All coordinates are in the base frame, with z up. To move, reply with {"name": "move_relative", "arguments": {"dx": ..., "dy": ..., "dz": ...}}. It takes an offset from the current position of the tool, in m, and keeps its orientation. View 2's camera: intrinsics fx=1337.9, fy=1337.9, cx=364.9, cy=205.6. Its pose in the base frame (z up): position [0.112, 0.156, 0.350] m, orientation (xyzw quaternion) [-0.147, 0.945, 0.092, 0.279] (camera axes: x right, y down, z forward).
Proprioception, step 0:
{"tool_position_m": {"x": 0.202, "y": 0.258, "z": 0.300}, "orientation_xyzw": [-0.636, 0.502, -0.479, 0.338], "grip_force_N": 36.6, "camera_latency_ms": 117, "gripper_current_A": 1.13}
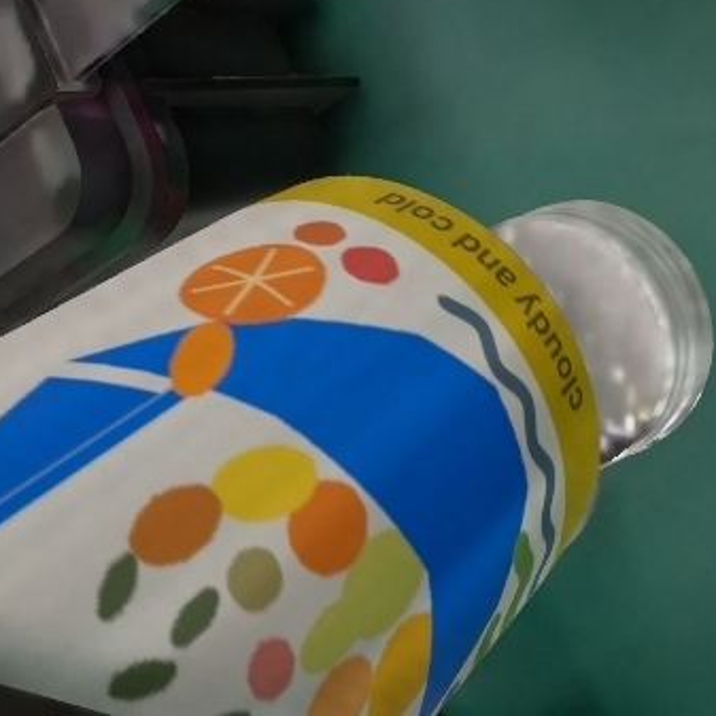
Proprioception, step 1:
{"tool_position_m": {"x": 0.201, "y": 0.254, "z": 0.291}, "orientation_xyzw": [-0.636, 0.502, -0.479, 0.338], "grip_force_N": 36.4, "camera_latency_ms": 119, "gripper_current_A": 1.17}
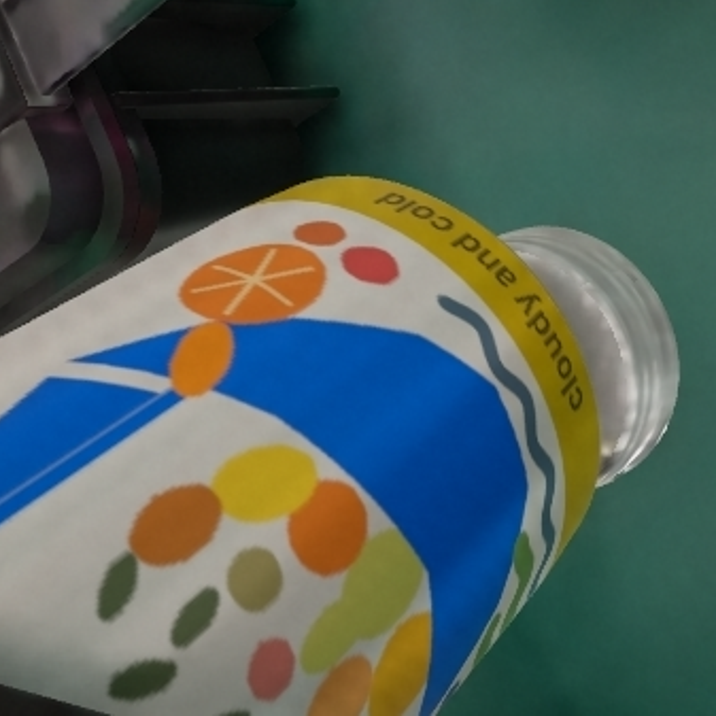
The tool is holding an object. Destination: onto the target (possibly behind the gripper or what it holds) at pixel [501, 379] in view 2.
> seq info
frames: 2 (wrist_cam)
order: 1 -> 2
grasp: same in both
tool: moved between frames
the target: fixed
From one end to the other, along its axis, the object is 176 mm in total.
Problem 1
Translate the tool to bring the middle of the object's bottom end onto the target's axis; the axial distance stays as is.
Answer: {"name": "move_relative", "arguments": {"dx": -0.010, "dy": -0.001, "dz": 0.000}}
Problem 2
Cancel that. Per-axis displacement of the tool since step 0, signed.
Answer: {"x": -0.001, "y": -0.004, "z": -0.009}
